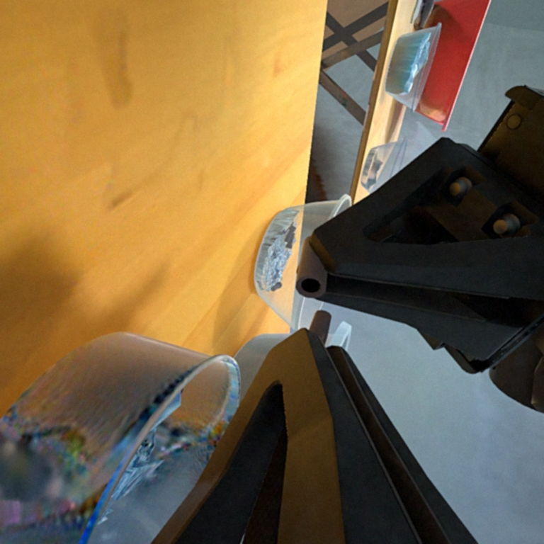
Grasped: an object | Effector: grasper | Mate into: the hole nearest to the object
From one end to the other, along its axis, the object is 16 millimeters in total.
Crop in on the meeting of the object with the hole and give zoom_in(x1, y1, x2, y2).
zoom_in(270, 260, 370, 360)
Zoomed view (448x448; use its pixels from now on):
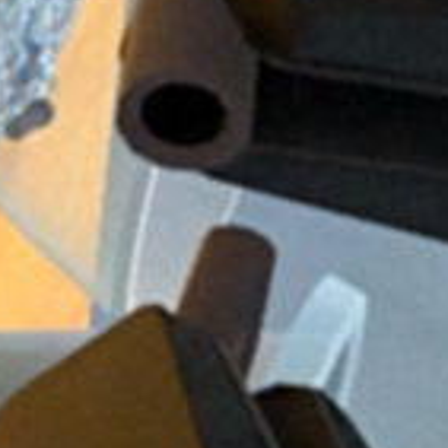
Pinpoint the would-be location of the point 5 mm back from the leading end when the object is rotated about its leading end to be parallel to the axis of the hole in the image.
(233, 310)
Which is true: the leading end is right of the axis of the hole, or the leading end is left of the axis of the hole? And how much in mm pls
right, 4 mm
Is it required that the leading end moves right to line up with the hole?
no
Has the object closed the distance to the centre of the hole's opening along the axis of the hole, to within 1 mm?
no
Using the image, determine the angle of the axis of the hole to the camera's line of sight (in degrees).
40.9°
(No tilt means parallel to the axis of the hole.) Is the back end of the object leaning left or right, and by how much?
Left, 8.2°
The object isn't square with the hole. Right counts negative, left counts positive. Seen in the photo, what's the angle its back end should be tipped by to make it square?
-8.2°
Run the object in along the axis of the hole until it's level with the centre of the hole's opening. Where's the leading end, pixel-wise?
(247, 167)
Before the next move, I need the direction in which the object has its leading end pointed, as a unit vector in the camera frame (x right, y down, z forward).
[0.31, -0.70, 0.64]
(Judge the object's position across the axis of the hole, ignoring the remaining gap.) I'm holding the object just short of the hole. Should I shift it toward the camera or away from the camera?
I should shift it toward the camera.
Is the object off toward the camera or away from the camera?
away from the camera
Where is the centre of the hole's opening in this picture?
(182, 121)
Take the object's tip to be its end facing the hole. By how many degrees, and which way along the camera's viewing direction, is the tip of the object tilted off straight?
8.4° toward the camera
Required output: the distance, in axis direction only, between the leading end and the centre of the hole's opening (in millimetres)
7 mm
